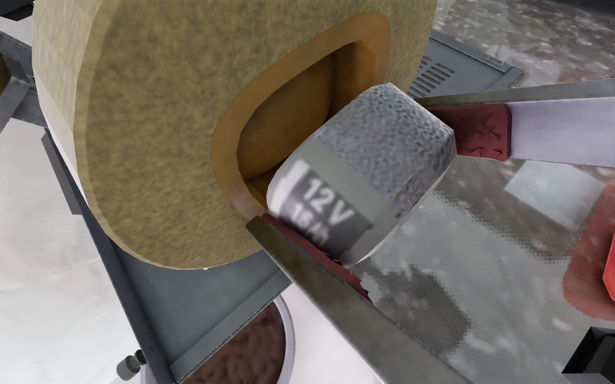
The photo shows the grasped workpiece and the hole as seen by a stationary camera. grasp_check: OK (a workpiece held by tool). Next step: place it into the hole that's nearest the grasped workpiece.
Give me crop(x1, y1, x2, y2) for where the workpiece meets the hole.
crop(180, 0, 500, 320)
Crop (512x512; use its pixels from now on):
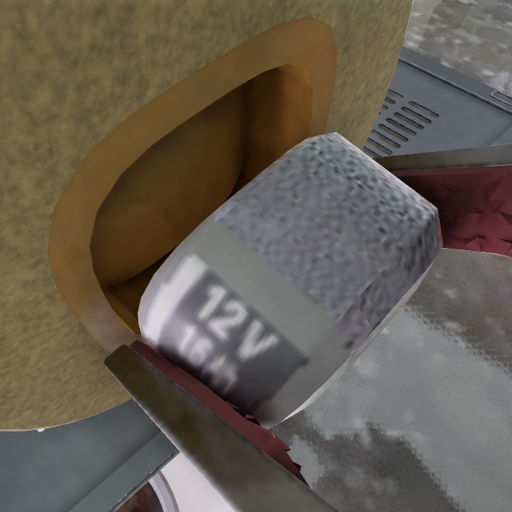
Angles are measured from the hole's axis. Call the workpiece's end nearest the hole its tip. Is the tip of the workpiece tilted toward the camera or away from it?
toward
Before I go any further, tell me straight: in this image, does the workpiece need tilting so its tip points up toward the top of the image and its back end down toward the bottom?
No
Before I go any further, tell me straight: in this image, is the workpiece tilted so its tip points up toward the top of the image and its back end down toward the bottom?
Yes
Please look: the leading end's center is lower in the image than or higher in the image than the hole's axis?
lower
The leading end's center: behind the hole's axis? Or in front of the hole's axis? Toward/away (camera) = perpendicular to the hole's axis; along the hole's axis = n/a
behind
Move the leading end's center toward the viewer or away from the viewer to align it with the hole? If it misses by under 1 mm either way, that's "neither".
toward
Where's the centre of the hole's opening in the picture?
x=216, y=221
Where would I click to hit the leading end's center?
x=229, y=250
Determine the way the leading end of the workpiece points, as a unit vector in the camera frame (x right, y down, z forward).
[-0.71, -0.68, 0.19]
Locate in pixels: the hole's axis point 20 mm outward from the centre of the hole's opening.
x=288, y=279
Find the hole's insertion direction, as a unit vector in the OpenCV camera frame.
[-0.68, -0.63, 0.38]
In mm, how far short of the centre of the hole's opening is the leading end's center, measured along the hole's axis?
5 mm
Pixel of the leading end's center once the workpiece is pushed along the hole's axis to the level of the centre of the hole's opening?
x=213, y=237
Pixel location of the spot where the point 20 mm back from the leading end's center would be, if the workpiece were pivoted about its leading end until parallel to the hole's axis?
x=302, y=310
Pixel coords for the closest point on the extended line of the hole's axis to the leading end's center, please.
x=233, y=235
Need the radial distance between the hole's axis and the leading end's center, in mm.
4
